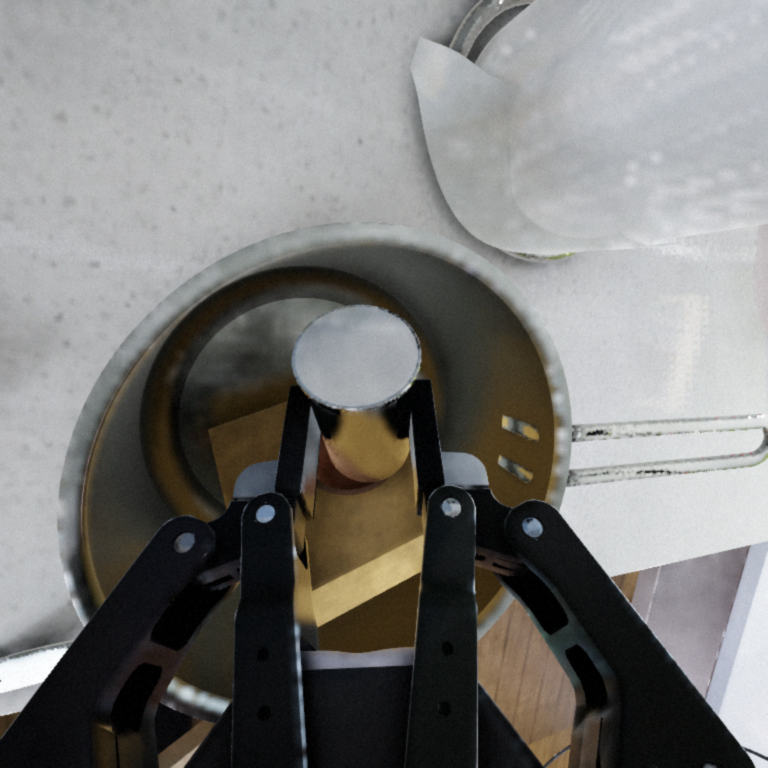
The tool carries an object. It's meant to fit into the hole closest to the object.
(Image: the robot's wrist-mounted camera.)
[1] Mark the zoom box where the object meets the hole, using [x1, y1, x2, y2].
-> [240, 250, 600, 610]
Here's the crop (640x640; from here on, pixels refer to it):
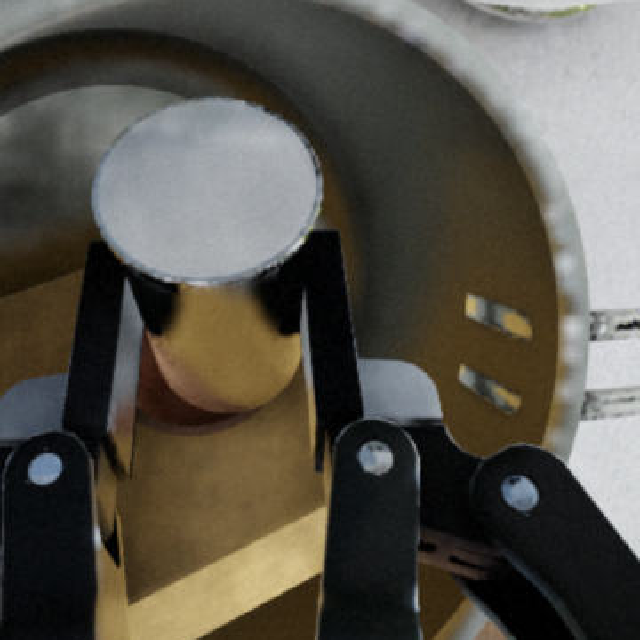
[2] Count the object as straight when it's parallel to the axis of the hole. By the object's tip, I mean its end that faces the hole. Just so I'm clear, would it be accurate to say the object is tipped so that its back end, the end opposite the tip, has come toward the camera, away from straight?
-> Yes
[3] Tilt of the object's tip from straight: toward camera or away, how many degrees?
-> Away, 17°
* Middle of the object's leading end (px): (229, 344)
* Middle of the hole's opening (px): (198, 363)
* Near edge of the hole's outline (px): (205, 425)
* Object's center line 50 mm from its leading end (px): (211, 219)
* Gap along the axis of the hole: 5 mm
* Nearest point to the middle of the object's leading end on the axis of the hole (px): (196, 349)
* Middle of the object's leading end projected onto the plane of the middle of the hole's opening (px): (231, 359)
